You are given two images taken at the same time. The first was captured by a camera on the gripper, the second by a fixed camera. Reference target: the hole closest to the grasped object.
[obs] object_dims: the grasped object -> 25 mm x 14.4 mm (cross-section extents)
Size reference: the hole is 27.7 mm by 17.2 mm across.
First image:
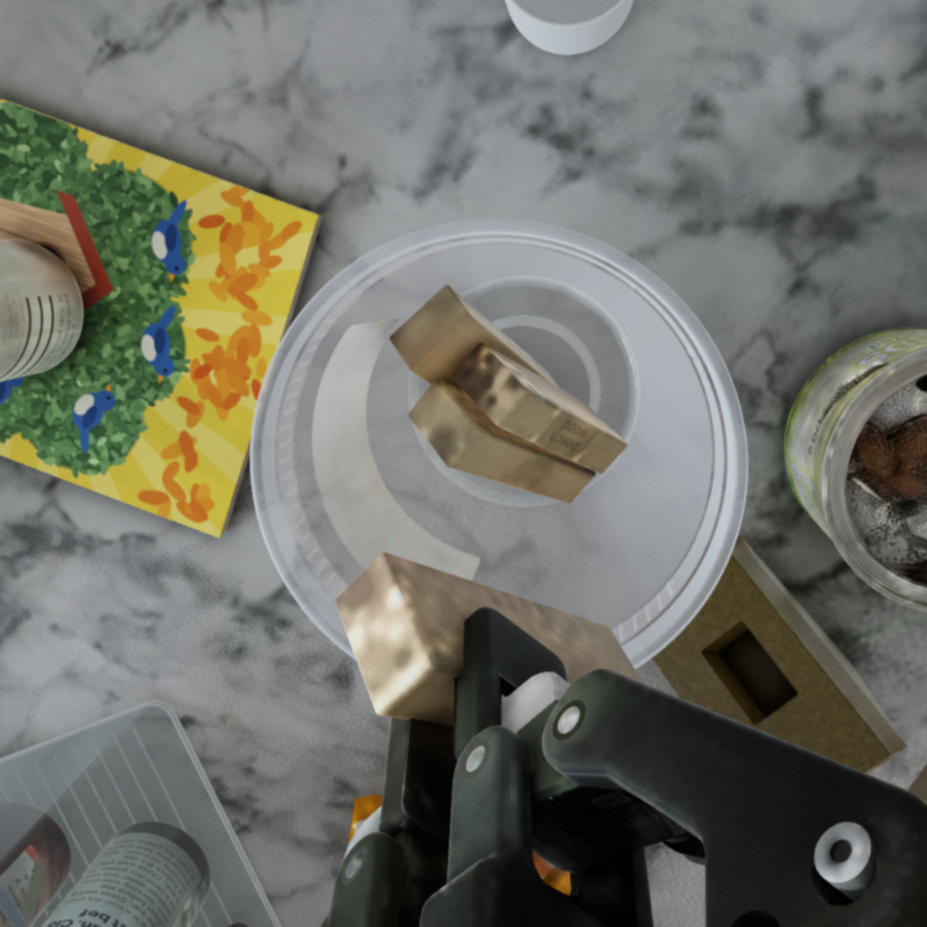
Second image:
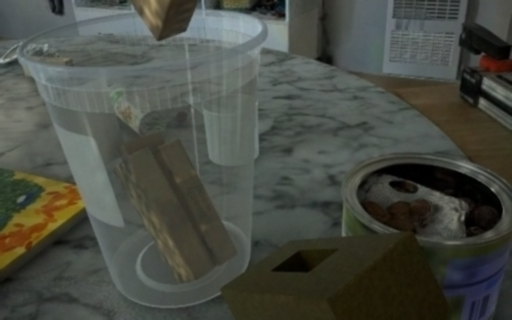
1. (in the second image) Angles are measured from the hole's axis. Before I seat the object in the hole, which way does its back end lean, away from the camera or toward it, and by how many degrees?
Away from the camera, by 10 degrees.
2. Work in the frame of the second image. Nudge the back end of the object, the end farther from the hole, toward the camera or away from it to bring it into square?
Toward the camera
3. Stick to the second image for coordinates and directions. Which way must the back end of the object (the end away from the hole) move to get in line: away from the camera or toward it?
Toward it
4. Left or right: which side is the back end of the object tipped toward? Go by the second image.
Left
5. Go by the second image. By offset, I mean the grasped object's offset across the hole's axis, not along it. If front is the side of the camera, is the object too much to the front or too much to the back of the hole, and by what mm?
Too much to the front, 2.5 mm.
